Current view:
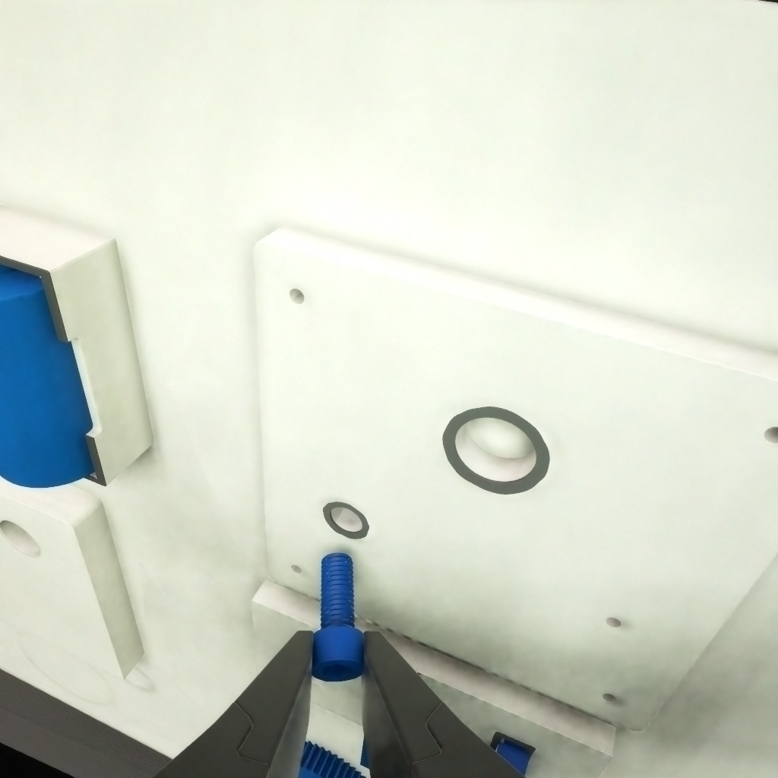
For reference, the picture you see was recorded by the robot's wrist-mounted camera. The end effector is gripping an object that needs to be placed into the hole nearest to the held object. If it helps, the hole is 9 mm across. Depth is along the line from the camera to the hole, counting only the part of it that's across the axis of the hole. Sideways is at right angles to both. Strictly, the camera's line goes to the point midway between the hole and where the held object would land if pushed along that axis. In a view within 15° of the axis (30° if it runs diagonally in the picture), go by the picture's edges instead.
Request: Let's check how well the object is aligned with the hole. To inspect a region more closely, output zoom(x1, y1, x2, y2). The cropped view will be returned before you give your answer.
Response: zoom(180, 480, 400, 700)
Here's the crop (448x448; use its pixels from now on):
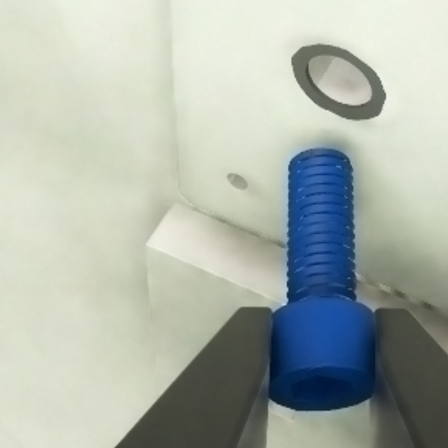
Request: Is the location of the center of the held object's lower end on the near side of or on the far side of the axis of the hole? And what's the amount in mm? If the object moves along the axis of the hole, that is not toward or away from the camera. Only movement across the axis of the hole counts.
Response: far side, 9.4 mm
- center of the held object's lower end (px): (320, 165)
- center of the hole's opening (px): (338, 82)
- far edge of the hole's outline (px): (327, 101)
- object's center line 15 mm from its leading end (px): (321, 278)
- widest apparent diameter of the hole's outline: 73 px
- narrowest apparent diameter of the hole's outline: 45 px
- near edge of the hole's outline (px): (349, 62)
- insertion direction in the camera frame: [0.37, -0.54, 0.76]
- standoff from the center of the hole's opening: 5.4 mm
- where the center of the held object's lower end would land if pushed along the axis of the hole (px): (338, 134)
